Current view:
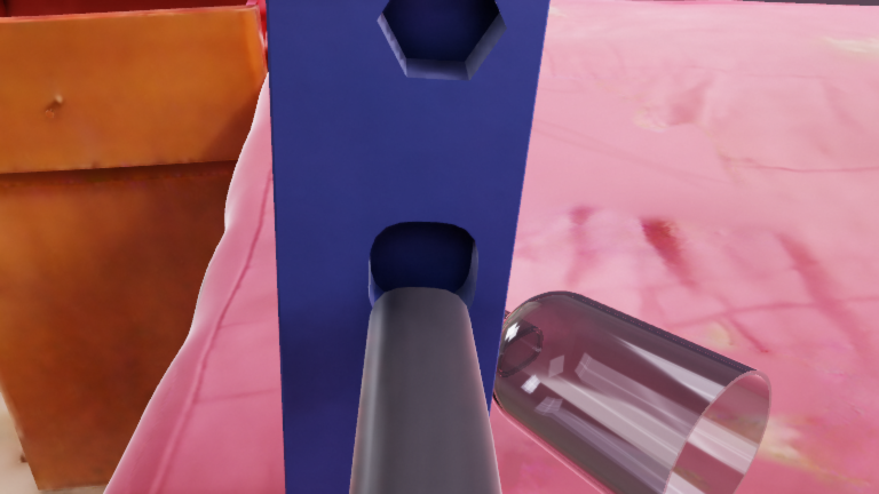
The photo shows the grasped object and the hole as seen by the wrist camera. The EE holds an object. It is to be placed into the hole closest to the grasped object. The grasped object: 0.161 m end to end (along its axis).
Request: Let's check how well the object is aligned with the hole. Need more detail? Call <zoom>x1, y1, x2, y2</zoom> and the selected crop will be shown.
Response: <zoom>270, 24, 740, 494</zoom>
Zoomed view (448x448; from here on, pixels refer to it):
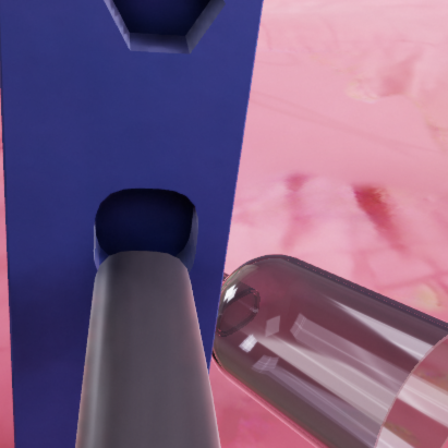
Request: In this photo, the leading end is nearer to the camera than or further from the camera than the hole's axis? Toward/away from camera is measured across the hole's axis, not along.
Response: Further
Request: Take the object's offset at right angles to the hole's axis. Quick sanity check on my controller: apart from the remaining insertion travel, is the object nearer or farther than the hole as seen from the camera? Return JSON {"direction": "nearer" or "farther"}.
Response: {"direction": "farther"}
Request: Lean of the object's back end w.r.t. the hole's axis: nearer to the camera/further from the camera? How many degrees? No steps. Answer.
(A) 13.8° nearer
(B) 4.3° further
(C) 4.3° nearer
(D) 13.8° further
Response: A
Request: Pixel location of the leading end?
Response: (141, 302)
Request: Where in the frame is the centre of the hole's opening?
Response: (145, 240)
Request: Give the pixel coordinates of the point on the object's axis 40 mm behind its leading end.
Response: (145, 403)
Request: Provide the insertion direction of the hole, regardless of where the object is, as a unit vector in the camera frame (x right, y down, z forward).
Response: [-0.05, -0.52, 0.85]
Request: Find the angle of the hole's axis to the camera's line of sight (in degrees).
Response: 33.4°
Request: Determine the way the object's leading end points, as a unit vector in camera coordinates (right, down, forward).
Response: [-0.04, -0.30, 0.95]
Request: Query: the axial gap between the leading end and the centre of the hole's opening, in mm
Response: 12.1 mm
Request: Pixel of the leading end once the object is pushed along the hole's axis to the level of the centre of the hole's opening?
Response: (140, 270)
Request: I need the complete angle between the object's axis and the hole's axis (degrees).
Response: 13.8°
